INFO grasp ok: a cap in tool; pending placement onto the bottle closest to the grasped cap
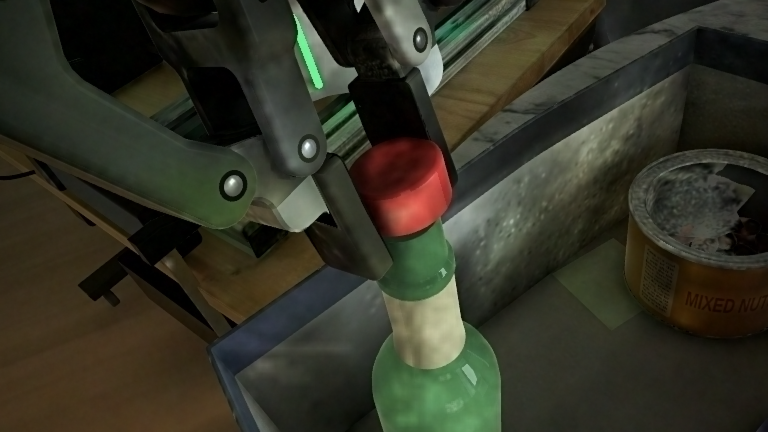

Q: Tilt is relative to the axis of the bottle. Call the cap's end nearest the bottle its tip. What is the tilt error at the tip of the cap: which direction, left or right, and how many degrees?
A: Right, 4.1°

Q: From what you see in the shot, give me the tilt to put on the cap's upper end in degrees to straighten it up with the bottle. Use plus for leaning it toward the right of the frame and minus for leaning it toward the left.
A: 4.1°

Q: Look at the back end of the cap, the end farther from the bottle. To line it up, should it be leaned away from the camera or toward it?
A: Toward it

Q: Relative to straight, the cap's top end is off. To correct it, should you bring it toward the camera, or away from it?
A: toward

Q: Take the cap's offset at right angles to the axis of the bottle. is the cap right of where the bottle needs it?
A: yes

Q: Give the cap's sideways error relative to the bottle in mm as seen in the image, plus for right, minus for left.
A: +2.0 mm
